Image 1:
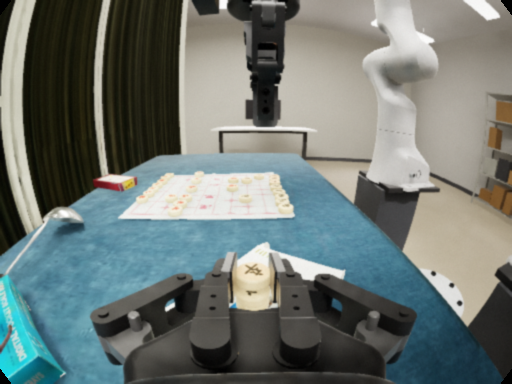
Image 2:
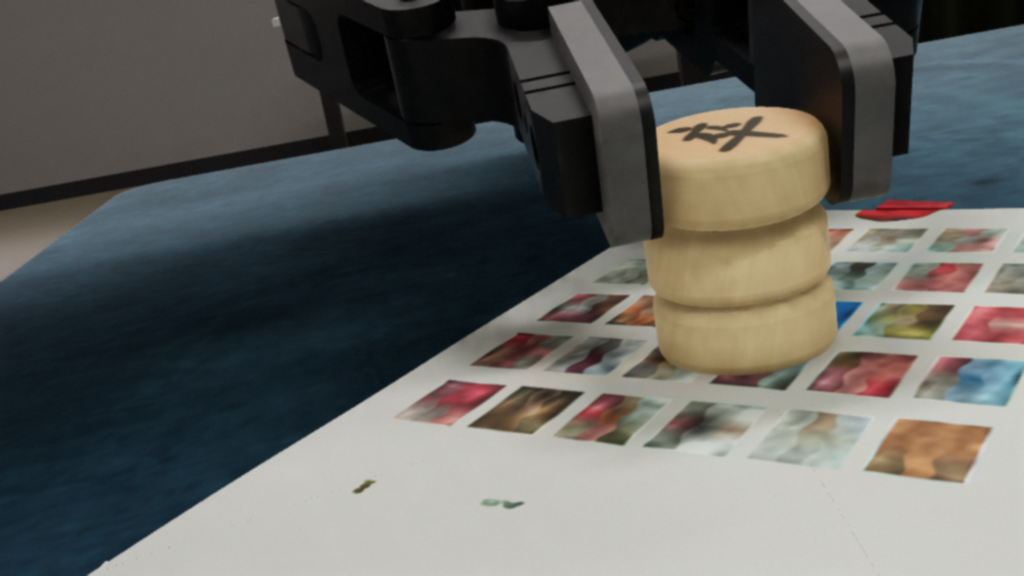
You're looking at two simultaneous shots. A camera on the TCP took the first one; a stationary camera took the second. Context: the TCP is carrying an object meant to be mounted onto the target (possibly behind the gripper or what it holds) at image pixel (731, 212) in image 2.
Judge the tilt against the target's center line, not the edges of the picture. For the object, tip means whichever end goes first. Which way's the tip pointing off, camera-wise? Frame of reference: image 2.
Away from the camera.
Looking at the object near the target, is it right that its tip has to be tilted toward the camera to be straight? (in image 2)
Yes
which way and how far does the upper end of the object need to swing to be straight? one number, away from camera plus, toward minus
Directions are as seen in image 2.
+5.6°
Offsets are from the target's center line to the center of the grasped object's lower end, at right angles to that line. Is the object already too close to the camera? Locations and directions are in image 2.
Yes
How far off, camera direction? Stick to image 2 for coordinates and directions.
3.8 mm too close to the camera.
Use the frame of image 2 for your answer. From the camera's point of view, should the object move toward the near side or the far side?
Toward the far side.
